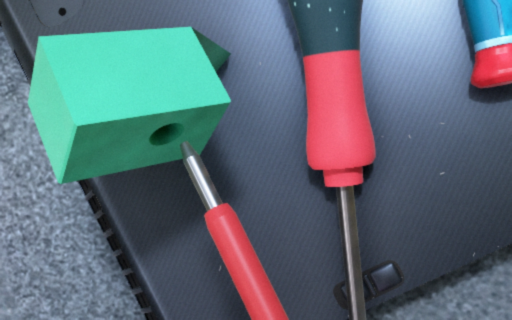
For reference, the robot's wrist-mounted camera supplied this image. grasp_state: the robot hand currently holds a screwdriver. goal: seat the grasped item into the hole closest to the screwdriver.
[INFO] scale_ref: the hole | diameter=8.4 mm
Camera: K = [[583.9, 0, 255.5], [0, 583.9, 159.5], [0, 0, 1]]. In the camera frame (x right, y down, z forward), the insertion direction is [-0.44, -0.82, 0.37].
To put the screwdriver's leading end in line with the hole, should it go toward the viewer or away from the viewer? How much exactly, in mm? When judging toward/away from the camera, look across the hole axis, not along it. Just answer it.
1.7 mm away
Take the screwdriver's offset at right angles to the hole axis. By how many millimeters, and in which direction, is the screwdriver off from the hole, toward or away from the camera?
1.7 mm toward the camera
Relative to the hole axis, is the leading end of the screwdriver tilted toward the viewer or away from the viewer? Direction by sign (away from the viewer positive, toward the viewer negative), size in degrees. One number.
-5
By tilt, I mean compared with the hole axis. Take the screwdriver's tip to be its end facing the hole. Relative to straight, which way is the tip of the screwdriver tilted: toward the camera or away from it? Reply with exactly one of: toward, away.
toward
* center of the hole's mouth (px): [166, 134]
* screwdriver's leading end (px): [183, 143]
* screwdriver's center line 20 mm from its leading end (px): [223, 224]
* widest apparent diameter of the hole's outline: 38 px
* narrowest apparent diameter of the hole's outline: 18 px
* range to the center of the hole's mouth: 13.2 cm
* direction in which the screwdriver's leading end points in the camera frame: [-0.45, -0.85, 0.28]
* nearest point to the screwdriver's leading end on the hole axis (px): [174, 151]
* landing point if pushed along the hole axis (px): [175, 126]
